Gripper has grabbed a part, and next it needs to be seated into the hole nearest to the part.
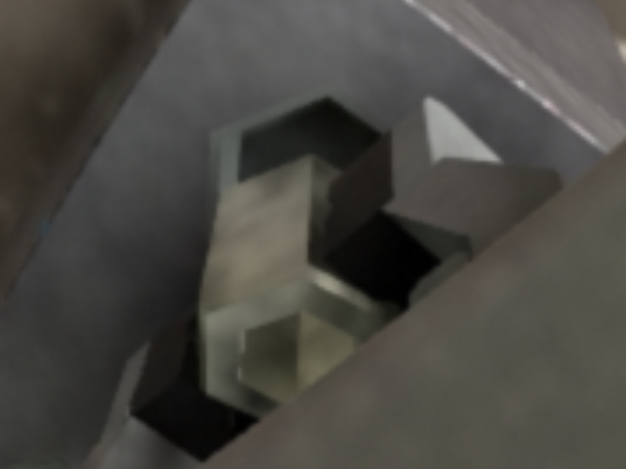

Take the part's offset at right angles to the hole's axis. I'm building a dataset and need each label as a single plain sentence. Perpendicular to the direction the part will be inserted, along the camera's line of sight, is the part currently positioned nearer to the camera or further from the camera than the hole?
It is positioned further from the camera.
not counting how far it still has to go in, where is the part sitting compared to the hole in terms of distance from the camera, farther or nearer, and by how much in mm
farther, 3.3 mm
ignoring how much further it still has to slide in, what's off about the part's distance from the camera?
it's too far
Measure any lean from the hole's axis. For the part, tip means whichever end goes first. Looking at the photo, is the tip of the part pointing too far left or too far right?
It's pointing too far left.
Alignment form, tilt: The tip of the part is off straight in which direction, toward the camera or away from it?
The tip is off straight by 6.1° toward the camera.
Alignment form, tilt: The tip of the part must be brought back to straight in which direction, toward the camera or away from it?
The tip must be brought back 6.1° away from the camera.
